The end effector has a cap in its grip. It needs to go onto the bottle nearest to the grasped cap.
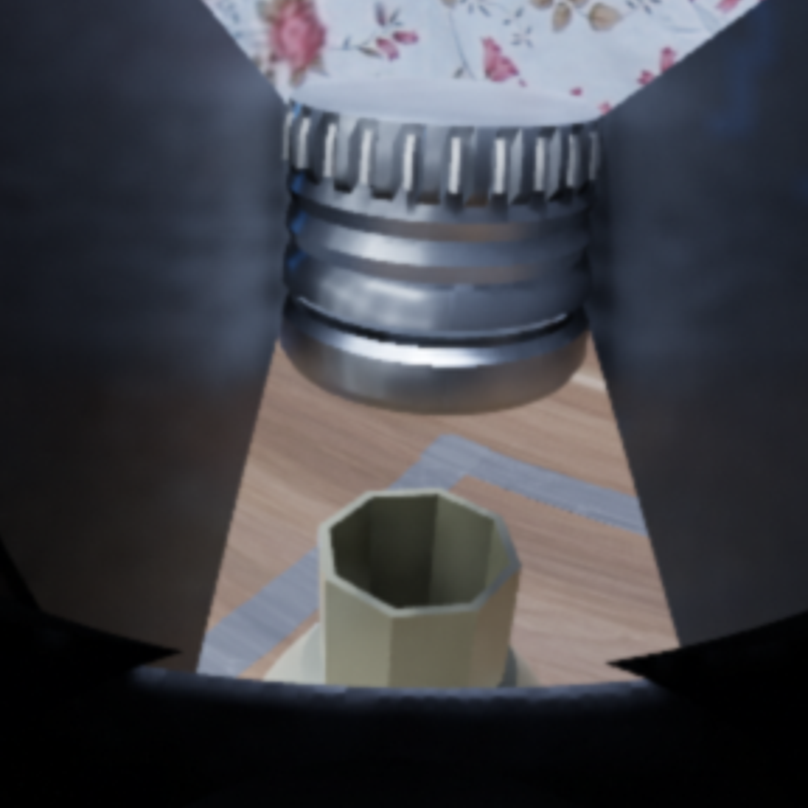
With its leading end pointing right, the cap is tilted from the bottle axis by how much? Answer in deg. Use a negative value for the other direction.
1
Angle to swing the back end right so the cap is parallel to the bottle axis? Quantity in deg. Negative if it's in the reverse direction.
1
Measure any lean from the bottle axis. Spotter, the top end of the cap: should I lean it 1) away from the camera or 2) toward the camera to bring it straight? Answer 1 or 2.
2
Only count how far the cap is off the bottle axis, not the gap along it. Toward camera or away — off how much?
7 mm toward the camera.
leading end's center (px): (432,351)
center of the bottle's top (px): (418,547)
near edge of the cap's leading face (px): (426,419)
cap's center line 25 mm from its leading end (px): (444,128)
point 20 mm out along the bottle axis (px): (426,432)
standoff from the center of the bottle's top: 36 mm
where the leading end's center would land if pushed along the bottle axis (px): (415,583)
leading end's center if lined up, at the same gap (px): (435,321)
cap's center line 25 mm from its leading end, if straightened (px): (448,135)
